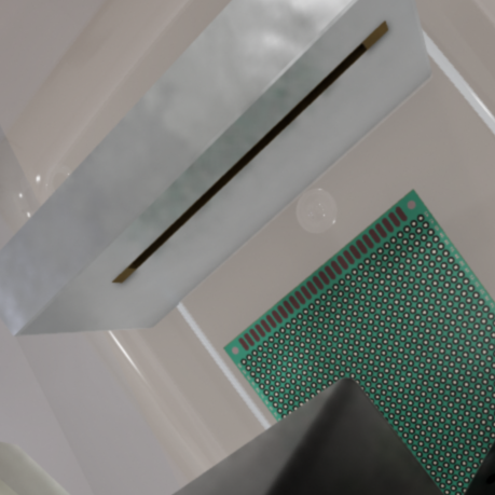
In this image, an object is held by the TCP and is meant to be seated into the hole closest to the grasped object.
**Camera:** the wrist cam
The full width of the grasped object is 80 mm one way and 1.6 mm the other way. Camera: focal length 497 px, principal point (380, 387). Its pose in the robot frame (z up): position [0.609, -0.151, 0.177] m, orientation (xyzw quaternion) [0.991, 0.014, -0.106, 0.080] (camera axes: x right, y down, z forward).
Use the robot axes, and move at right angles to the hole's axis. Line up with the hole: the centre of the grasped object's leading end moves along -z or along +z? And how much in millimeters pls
+z, 30.7 mm
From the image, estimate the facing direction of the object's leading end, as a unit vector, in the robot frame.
[-0.61, 0.80, 0.03]
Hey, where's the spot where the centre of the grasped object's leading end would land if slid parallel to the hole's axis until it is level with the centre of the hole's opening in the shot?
(267, 211)
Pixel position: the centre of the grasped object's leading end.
(312, 273)
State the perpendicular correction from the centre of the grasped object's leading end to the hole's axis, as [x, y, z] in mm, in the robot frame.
[6.7, 5.1, 30.7]
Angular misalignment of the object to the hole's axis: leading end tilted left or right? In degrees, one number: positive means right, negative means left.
0
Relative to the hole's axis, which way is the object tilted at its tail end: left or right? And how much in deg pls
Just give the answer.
0°
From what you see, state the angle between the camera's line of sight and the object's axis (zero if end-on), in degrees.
77°
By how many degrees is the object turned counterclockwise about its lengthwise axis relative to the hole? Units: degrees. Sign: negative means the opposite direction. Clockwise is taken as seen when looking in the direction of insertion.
1
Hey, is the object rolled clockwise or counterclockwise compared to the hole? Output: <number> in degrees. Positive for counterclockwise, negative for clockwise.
1
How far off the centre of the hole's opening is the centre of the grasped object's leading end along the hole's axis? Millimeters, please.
24.3 mm
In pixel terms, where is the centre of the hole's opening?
(238, 166)
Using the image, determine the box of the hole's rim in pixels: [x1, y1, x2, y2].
[127, 41, 367, 268]
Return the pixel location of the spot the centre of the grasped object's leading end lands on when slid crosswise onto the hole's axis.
(295, 245)
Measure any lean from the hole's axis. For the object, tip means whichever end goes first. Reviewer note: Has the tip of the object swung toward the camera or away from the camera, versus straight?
The tip has swung 2° toward the camera.
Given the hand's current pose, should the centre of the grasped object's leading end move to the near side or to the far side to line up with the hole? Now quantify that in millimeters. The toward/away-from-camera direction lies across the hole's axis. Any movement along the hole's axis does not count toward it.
Near side, 31.9 mm
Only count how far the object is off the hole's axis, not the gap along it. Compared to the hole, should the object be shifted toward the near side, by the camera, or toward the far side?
Toward the near side, 31.9 mm.
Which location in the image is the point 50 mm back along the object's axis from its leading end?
(405, 401)
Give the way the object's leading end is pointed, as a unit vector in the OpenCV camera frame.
[-0.59, -0.81, -0.03]
